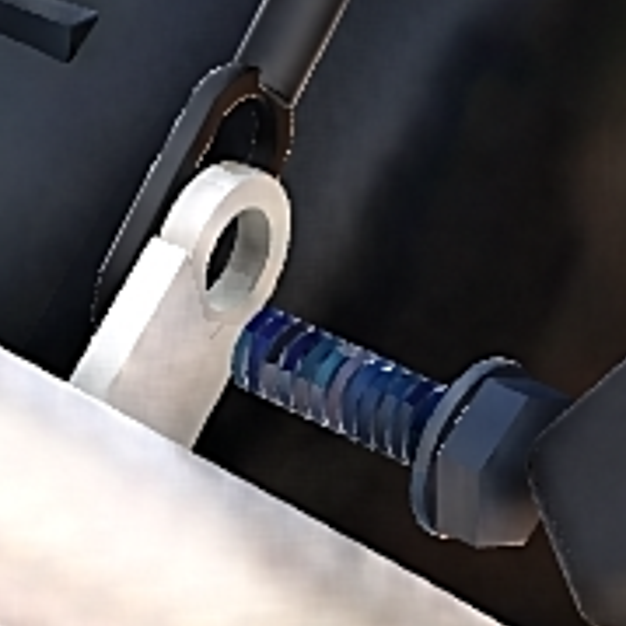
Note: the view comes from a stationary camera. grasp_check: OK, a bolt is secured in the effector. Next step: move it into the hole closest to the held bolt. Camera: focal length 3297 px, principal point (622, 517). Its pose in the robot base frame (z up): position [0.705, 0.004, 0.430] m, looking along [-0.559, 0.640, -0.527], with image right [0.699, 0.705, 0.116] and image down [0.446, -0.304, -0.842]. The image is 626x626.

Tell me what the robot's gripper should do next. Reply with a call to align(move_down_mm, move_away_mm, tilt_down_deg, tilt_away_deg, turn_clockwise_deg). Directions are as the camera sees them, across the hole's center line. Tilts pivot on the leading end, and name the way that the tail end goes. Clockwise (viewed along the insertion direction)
align(-5.0, 4.0, -3, 3, 0)
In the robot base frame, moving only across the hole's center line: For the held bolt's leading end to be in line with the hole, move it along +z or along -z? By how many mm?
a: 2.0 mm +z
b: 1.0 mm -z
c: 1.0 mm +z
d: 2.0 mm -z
a
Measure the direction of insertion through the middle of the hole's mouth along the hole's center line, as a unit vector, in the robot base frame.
[-0.97, -0.26, -0.02]
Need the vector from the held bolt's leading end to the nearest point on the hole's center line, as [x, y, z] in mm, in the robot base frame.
[-1.6, 5.8, 2.0]
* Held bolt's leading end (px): (259, 348)
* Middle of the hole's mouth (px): (238, 259)
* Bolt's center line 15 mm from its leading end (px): (441, 433)
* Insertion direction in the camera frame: [-0.86, -0.34, 0.38]
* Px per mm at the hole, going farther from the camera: 7.6
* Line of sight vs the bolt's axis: 58°
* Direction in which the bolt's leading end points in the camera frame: [-0.82, -0.38, 0.43]
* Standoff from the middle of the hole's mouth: 6.1 mm
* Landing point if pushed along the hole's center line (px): (183, 319)
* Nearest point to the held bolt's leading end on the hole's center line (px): (313, 287)
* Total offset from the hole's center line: 6.4 mm
